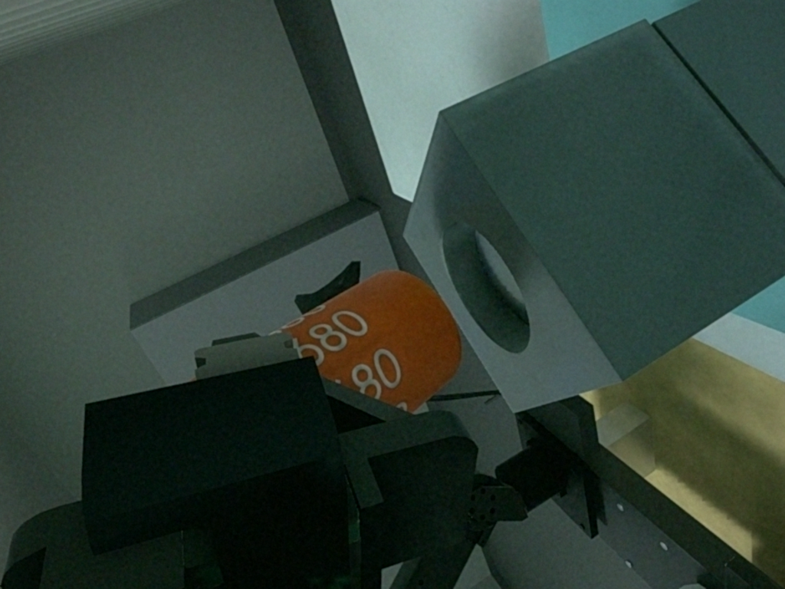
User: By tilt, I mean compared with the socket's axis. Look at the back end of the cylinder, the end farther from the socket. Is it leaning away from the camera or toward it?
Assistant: Toward it

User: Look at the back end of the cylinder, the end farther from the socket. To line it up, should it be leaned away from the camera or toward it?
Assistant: Away

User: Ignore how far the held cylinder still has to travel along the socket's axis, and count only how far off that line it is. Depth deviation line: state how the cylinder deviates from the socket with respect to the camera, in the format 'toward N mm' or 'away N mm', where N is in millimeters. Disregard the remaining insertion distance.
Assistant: away 10.7 mm

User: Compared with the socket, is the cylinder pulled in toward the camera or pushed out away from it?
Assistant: Pushed out
